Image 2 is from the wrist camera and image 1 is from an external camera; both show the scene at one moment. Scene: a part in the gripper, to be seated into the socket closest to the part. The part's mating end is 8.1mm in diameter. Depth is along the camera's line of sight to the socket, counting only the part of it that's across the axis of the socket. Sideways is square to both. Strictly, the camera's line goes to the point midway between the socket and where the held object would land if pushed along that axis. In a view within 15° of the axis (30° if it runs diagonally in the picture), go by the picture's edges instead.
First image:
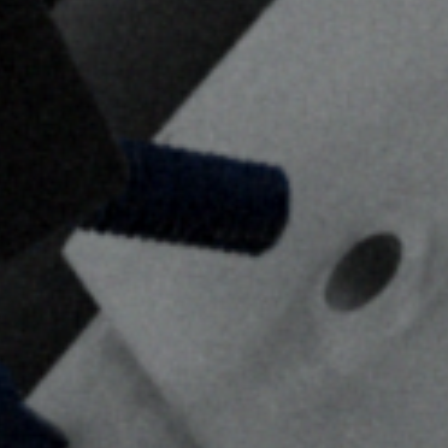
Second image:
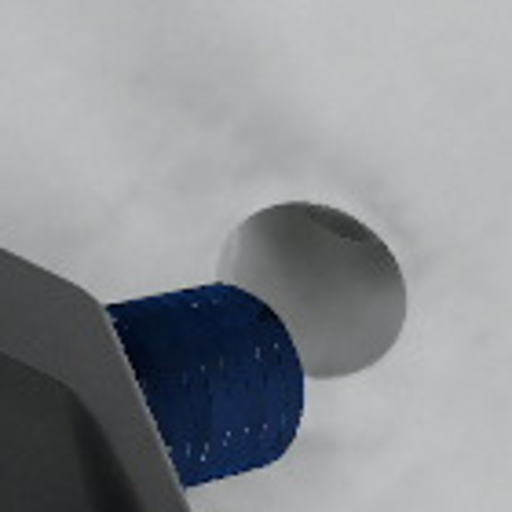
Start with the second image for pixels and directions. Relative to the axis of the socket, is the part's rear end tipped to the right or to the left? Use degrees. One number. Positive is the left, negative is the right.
+29.0

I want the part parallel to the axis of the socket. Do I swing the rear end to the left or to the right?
Right

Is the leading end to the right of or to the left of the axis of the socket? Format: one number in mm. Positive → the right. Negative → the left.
-1.7

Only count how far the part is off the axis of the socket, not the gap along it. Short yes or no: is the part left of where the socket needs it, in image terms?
Yes

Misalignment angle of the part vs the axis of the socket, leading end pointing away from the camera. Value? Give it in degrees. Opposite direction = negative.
+6.6

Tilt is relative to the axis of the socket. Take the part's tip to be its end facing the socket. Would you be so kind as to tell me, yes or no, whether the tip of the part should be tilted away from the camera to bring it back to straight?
No

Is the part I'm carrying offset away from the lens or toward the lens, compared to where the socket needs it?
It's offset toward the lens.

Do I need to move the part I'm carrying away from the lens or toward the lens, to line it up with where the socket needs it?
I need to move it away from the lens.
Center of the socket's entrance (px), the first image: (361, 271)
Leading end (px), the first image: (267, 211)
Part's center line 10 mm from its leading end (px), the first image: (162, 193)
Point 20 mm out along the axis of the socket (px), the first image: (212, 128)
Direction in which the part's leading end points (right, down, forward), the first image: [0.92, 0.09, 0.39]
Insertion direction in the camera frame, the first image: [0.72, 0.56, 0.42]
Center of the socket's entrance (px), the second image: (309, 292)
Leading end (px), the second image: (230, 376)
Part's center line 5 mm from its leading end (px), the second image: (158, 394)
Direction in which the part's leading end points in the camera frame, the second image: [0.66, 0.02, 0.75]
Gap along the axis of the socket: 11.1 mm
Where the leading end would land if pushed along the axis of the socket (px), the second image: (284, 257)
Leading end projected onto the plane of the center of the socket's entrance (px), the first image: (345, 285)
